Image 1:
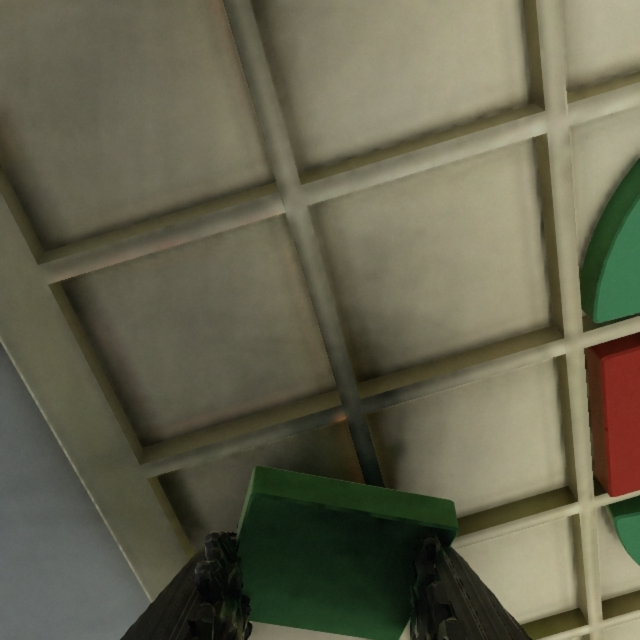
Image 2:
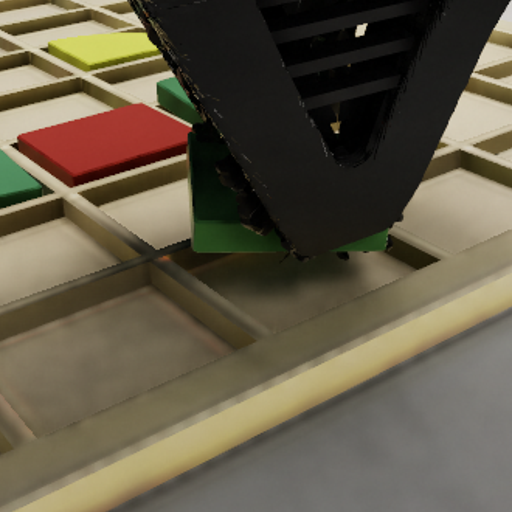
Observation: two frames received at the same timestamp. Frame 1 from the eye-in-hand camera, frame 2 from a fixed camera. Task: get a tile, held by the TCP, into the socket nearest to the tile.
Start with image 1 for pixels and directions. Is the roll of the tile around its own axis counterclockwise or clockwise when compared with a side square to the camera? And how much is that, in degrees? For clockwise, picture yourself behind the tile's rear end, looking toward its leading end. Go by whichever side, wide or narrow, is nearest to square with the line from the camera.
Clockwise, 14.1°

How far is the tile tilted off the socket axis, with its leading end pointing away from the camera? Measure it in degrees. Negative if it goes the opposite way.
-5.3

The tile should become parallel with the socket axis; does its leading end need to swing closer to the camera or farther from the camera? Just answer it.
Farther

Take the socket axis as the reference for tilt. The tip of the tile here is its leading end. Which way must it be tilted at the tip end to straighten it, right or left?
left

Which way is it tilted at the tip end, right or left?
right

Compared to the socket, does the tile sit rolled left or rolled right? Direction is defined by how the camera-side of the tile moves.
Right

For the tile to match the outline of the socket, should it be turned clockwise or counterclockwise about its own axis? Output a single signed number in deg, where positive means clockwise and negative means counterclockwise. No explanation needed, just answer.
-27.8

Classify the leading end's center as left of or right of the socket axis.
Right

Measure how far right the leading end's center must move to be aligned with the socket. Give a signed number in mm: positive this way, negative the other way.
-7
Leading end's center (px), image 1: (331, 545)
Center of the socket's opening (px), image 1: (275, 520)
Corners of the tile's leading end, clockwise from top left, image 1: (254, 463), (455, 499), (395, 613), (221, 586)
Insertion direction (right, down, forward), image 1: [-0.13, -0.48, 0.87]
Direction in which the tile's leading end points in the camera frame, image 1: [0.02, -0.57, 0.82]
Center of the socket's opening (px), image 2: (301, 258)
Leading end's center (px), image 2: (280, 202)
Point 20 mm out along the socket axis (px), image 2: (292, 123)
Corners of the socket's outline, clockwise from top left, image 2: (164, 256), (322, 198), (442, 260), (273, 335)
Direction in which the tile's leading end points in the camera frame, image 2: [-0.11, 0.91, 0.39]
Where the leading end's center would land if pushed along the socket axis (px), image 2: (283, 237)
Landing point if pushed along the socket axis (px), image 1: (325, 515)
